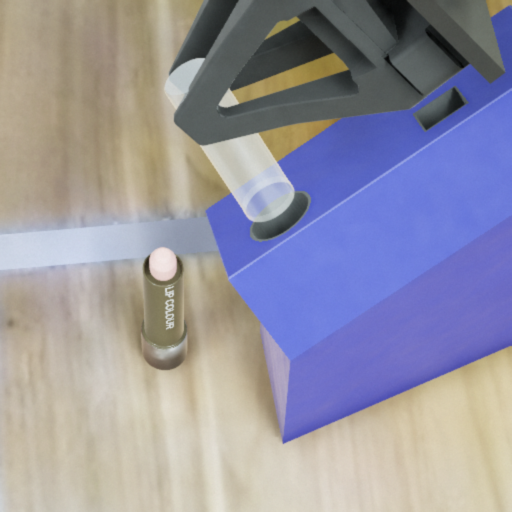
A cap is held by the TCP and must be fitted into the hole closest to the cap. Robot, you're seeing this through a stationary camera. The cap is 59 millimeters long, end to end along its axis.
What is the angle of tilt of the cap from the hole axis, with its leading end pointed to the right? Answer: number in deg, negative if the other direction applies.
-3
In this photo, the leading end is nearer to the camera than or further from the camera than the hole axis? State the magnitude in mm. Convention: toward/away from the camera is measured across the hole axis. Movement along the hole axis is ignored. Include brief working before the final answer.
Leading end at x=270, y=201, hole at x=280, y=215
Gap along the axis ≈ 9.3 mm
Pushed straight in, it lands at x=284, y=221
Its miss has a component of 7.0 px nearer to the camera
Scale that way ≈ 1.21 px/mm
Offset = 7.0 / 1.21 = 5.8 mm
=> 5.8 mm nearer
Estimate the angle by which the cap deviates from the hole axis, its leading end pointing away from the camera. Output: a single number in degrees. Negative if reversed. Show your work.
If it were straight, the cap would be seen about 65° from end-on
It's seen about 57° from end-on
Its rear end leans 65 - 57 = 8° nearer to the camera, so its leading end points further from the camera
=> 8
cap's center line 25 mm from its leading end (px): x=236, y=150
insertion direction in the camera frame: [0.54, 0.72, 0.43]
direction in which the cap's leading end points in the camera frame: [0.46, 0.69, 0.56]
